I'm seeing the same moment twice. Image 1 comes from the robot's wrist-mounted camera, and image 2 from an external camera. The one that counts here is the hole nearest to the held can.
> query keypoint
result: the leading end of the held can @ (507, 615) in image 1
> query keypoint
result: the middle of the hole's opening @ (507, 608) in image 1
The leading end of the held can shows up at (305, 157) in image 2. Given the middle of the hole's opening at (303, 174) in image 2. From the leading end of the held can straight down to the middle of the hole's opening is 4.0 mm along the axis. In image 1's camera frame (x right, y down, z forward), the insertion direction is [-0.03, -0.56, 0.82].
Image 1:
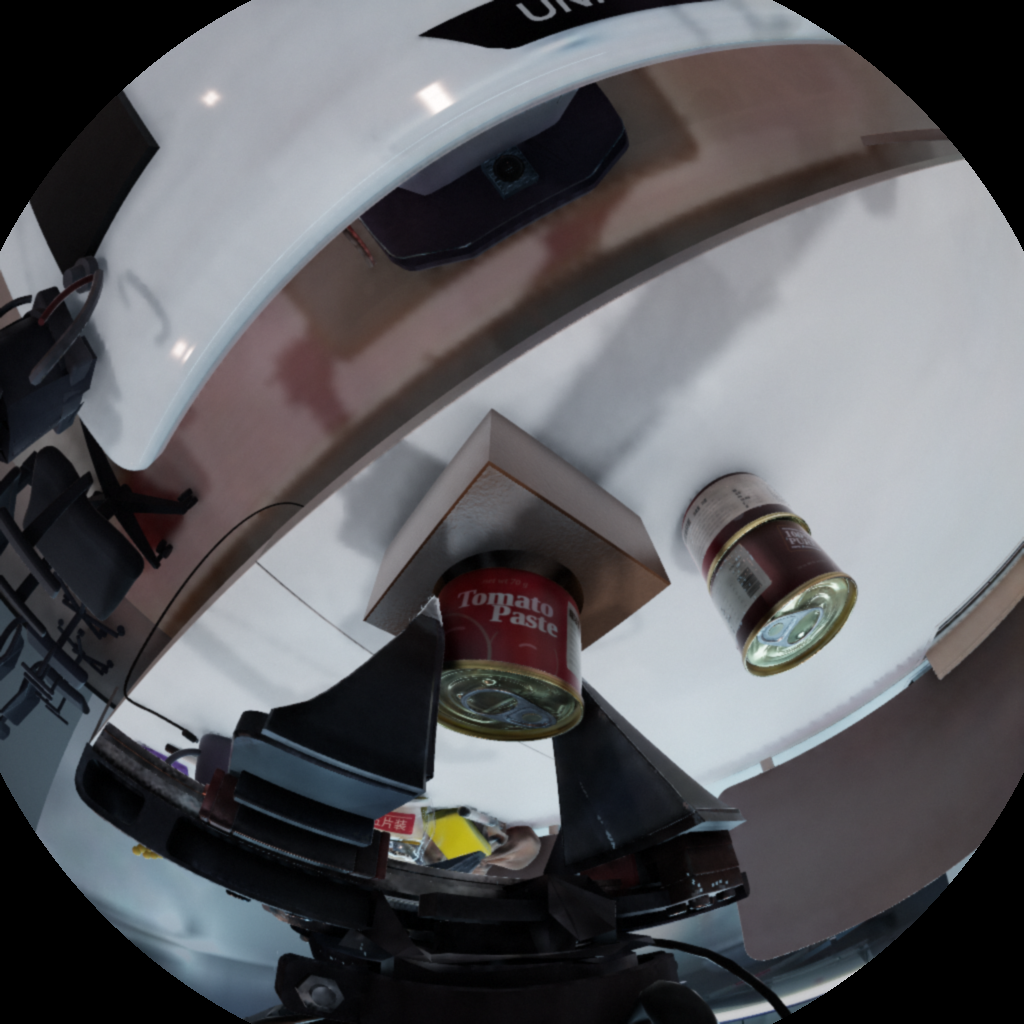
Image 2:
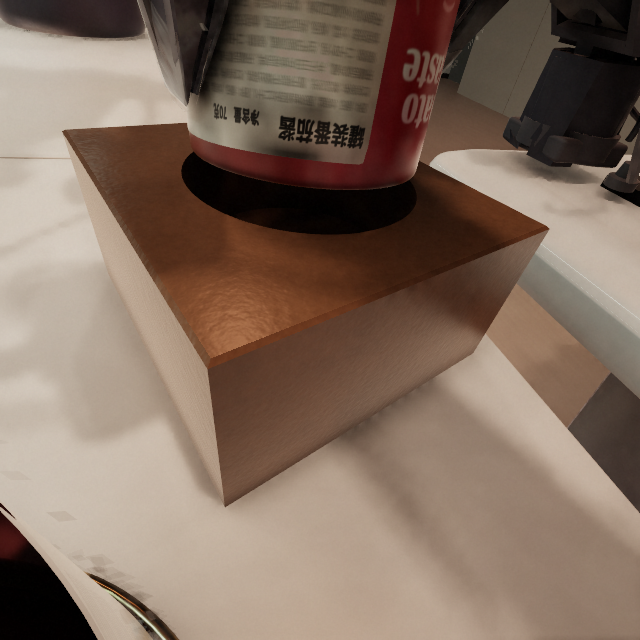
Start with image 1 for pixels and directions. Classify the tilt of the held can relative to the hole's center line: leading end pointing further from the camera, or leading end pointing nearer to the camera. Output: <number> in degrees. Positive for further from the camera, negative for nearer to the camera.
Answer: -3
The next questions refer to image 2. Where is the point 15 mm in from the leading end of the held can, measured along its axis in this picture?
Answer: (312, 83)
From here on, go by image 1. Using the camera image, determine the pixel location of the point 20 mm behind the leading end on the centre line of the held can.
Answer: (501, 662)
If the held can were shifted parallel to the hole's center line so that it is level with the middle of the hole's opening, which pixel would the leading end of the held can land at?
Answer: (507, 607)
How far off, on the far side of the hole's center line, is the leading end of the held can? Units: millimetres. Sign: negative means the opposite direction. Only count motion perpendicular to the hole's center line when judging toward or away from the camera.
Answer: -0.2
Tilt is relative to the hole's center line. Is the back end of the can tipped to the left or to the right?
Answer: left
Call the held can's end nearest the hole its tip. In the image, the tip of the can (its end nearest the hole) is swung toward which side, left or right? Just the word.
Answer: right
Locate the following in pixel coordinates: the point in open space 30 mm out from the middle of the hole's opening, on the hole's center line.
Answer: (509, 676)
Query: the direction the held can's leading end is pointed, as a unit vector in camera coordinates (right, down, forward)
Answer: [0.09, -0.60, 0.79]
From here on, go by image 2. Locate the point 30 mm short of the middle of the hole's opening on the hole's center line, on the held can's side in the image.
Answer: (318, 18)
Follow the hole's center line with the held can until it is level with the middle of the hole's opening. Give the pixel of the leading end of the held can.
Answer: (304, 174)
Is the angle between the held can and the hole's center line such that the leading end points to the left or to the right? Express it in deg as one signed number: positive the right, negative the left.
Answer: 1
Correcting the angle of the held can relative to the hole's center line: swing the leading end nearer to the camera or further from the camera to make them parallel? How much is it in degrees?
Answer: 7° further
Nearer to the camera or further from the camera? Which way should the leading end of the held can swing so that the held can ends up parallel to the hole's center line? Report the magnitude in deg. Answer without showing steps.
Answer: 7° further
